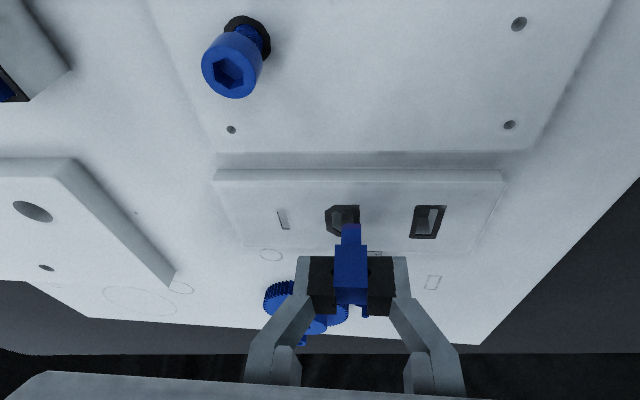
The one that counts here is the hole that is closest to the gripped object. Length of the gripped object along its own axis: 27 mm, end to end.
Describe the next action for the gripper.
Swing the gripped object's rear end 7° to the near side, pivoting on its leading end. Move the gripped object 4.2 mm left and 4.6 mm to the far side. Then guide it straight in.
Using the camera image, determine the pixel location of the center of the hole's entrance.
(342, 221)
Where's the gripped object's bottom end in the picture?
(351, 233)
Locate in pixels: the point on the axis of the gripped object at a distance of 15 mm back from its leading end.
(351, 266)
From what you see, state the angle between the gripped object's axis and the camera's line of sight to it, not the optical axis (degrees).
62
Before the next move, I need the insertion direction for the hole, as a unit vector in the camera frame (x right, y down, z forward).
[0.09, -0.75, 0.65]
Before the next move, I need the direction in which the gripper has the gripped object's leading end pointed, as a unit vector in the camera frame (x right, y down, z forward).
[0.07, -0.83, 0.56]
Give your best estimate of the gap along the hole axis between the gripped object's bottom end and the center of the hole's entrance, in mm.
9.4
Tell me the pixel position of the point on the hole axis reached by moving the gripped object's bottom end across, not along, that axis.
(341, 238)
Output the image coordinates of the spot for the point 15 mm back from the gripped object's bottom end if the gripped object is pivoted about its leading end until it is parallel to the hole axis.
(350, 264)
